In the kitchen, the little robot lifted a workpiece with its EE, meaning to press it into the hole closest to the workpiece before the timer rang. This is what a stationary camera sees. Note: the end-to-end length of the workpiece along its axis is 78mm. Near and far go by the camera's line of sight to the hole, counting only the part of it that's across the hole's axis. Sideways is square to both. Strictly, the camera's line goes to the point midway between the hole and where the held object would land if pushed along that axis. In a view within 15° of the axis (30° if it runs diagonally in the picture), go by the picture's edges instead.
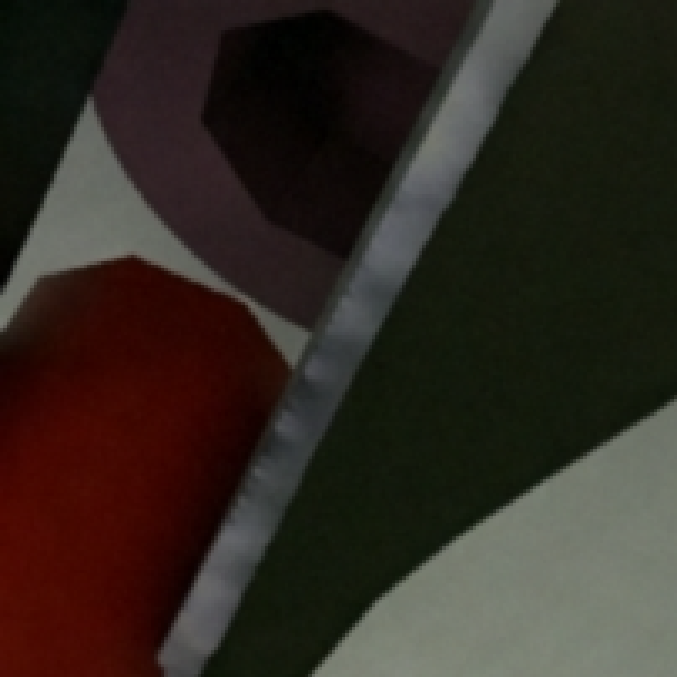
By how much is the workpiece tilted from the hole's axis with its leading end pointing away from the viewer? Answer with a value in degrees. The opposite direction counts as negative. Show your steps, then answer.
If it were straight, the workpiece would be seen about 51° from end-on
It's seen about 47° from end-on
Its back end leans 51 - 47 = 4° toward the viewer, so its leading end points away from the viewer
So: 4
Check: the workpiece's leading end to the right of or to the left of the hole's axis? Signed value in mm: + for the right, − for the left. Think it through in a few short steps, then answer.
Leading end at (165, 366), hole at (353, 150)
Gap along the axis ≈ 28.0 mm
Pushed straight in, it lands at (331, 136)
Its miss has a component of 25.9 px to the left
Scale that way ≈ 13.93 px/mm
Offset = 25.9 / 13.93 = 1.9 mm
So: -1.9
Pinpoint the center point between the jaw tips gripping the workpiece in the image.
(73, 552)
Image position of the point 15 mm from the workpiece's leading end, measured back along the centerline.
(81, 514)
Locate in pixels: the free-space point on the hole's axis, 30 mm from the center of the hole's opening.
(177, 399)
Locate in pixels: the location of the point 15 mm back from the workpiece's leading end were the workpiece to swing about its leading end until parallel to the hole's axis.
(58, 515)
